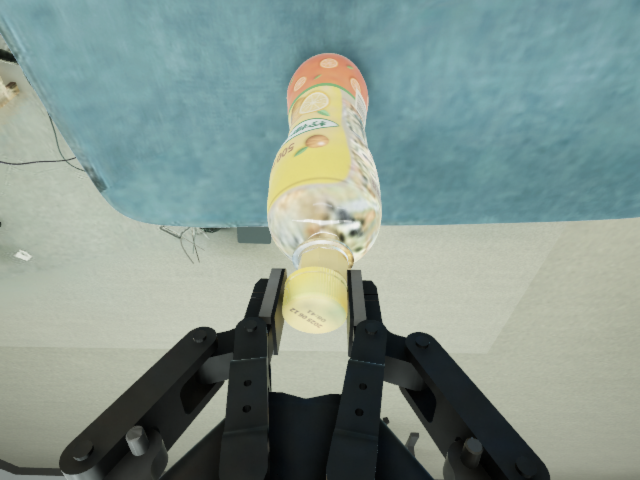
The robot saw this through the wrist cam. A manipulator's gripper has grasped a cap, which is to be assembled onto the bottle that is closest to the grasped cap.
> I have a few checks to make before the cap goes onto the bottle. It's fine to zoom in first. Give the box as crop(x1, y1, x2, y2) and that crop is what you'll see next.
crop(260, 230, 380, 350)
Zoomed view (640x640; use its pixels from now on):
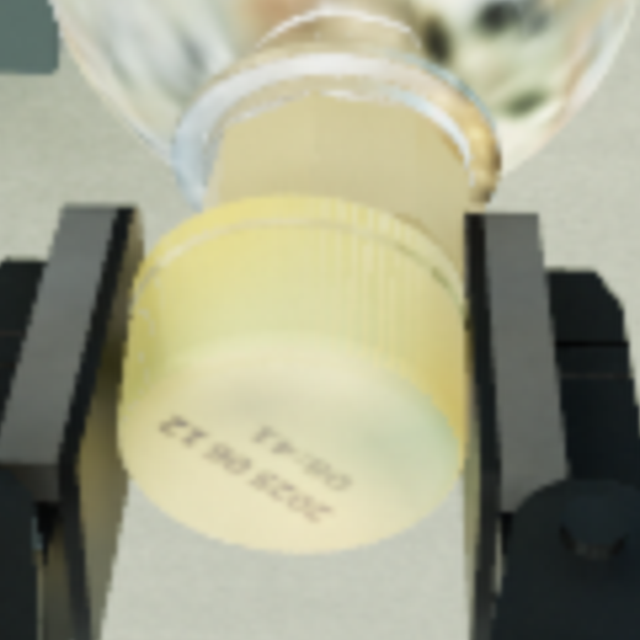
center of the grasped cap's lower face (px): (299, 309)
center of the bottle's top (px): (332, 286)
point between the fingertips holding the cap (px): (298, 329)
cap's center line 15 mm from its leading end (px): (291, 442)
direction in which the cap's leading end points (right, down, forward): [0.04, -0.67, 0.74]
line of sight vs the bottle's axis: 53°
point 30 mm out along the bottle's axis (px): (322, 580)
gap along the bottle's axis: 2.5 mm
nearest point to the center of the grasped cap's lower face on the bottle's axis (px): (331, 308)
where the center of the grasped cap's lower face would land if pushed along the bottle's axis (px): (300, 287)
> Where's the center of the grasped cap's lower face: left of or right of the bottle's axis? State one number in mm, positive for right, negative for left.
-2.9
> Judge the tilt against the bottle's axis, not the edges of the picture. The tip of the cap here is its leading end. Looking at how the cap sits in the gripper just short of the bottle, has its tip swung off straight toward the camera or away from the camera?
Its tip has swung 4° away from the camera.
